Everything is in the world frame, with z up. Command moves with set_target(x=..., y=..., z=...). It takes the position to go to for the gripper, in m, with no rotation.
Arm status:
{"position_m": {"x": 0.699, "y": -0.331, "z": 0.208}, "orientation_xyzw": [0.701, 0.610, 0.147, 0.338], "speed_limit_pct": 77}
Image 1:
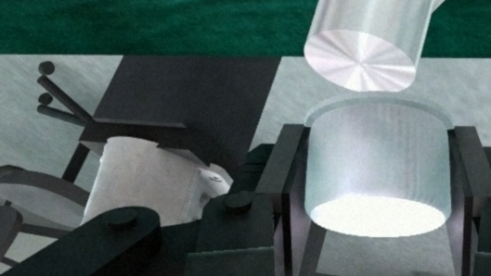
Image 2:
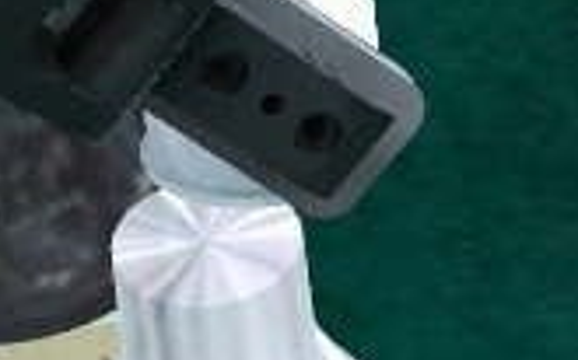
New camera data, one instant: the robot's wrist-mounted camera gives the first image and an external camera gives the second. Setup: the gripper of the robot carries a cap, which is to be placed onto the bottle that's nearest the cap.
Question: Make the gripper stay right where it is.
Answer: set_target(x=0.699, y=-0.331, z=0.208)

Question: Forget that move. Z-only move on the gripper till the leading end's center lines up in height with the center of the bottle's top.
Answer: set_target(x=0.699, y=-0.331, z=0.200)
